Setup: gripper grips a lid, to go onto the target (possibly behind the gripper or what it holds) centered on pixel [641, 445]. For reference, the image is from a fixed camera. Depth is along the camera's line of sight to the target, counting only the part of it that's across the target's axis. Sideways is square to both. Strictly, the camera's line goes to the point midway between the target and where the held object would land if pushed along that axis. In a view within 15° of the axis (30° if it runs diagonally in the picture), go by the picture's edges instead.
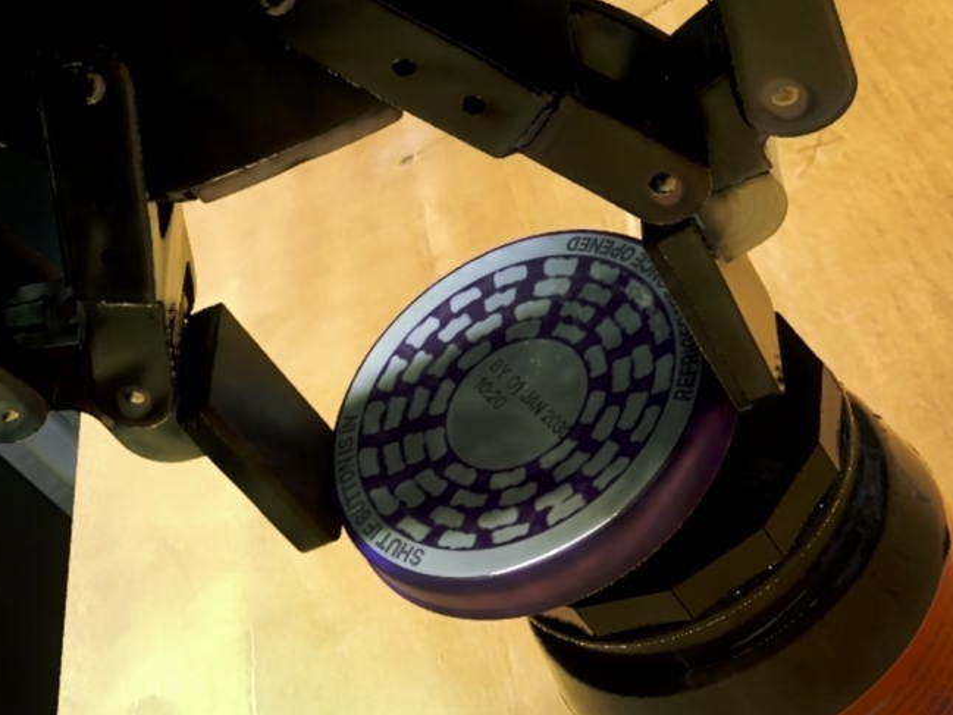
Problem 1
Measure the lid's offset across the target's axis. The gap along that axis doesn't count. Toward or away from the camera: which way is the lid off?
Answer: Away from the camera
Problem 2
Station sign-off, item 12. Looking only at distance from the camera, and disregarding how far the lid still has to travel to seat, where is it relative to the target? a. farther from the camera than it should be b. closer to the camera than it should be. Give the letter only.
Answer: a
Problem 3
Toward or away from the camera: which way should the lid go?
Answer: Toward the camera
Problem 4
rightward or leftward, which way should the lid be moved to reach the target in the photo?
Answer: rightward
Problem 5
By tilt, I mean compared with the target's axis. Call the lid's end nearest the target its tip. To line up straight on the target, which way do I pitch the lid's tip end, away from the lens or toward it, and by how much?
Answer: Toward the lens, 8°
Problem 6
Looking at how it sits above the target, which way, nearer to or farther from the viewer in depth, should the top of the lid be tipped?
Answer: Away from the viewer
